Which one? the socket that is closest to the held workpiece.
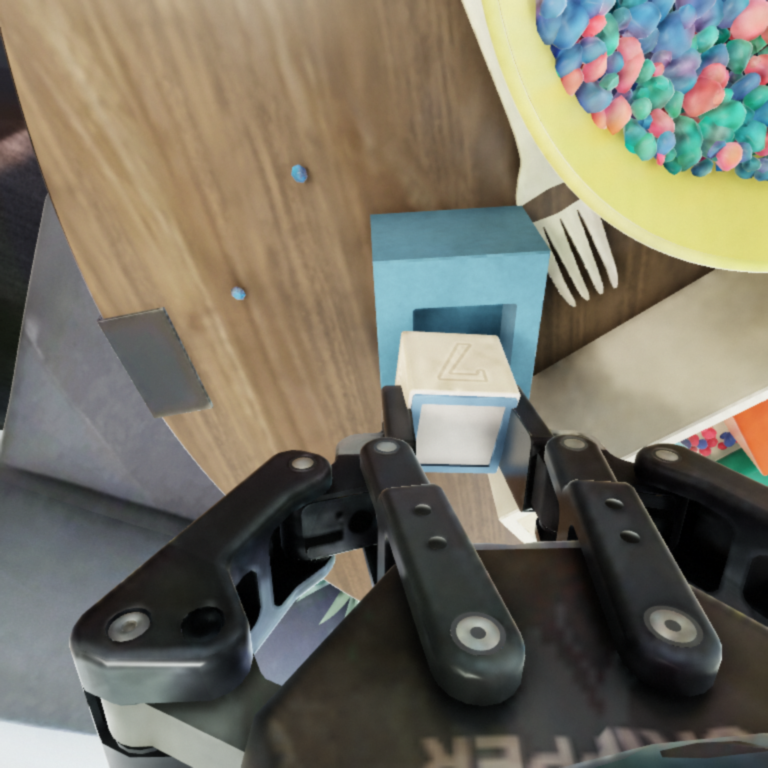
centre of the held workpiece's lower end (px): (442,371)
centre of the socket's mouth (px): (463,349)
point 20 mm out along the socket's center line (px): (472,386)
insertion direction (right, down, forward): [-0.04, -0.61, 0.79]
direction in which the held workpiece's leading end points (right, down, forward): [-0.06, -0.62, 0.78]
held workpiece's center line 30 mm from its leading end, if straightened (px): (456,436)
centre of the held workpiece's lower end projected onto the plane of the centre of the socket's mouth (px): (438,348)

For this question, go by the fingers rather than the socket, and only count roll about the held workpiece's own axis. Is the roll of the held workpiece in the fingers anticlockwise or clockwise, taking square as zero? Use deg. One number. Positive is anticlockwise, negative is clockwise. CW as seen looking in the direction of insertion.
-4

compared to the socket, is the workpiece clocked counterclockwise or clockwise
clockwise

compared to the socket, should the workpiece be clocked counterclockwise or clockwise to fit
counterclockwise

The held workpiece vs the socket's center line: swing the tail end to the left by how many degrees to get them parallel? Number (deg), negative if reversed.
1

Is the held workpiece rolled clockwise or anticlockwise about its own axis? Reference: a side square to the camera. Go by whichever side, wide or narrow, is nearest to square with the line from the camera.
clockwise

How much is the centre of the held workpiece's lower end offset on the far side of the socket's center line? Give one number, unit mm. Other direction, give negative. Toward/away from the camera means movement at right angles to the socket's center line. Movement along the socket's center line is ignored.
-2.7

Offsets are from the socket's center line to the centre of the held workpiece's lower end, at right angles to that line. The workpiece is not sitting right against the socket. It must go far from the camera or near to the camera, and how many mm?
Far from the camera, by 2.7 mm.
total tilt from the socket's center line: 1 degree
